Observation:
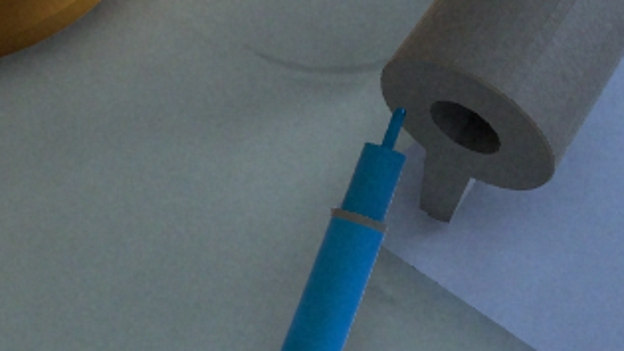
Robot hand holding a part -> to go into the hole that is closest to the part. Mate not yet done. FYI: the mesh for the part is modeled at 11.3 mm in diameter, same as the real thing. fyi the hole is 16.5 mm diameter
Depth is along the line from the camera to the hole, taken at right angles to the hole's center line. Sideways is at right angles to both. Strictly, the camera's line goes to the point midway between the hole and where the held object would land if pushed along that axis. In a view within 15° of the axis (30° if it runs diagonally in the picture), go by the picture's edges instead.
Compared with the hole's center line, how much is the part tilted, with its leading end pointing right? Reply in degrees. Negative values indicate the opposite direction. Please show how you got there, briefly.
Leading end at [401, 107]
30 mm back along its center line: [348, 250]
If it were straight, that would be at [316, 226]
The difference has a component of 39.6 px right
At about 5.23 px/mm, that's 39.6 / 5.23 = 7.6 mm
Its back end leans asin(7.6 / 30) = 15° that way, so its leading end points left
Answer: -15

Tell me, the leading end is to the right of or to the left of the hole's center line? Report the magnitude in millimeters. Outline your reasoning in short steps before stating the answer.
Leading end at [401, 107], hole at [464, 127]
Gap along the axis ≈ 2.9 mm
Pushed straight in, it lands at [409, 97]
Its miss has a component of 63.0 px left
Scale that way ≈ 4.92 px/mm
Offset = 63.0 / 4.92 = 12.8 mm
Answer: 12.8 mm left

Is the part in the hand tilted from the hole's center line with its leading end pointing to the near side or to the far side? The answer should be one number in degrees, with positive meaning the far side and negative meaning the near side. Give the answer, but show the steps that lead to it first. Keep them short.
If it were straight, the part would be seen about 65° from end-on
It's seen about 80° from end-on
Its back end leans 80 - 65 = 15° to the far side, so its leading end points to the near side
Answer: -15
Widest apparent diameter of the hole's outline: 82 px
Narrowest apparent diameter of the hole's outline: 36 px
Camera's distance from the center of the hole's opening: 23.7 cm
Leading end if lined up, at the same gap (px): [457, 138]
